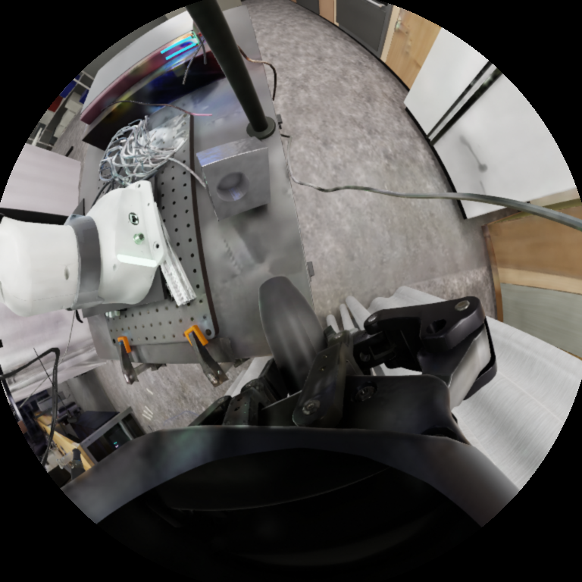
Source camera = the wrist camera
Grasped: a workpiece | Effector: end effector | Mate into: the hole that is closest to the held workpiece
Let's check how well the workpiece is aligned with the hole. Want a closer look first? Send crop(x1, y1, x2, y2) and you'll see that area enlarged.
crop(90, 100, 410, 420)
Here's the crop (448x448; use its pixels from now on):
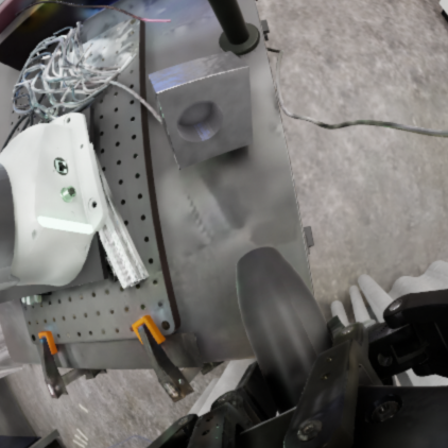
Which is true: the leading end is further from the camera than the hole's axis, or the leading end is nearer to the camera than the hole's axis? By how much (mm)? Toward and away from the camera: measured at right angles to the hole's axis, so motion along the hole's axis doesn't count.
7.0 mm nearer
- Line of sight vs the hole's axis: 35°
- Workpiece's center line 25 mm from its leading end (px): (273, 298)
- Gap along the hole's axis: 145.8 mm
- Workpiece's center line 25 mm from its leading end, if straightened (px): (277, 296)
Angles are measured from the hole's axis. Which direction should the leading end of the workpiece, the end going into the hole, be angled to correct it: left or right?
left
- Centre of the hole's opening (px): (200, 121)
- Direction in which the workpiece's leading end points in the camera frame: [-0.38, -0.83, 0.41]
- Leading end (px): (256, 258)
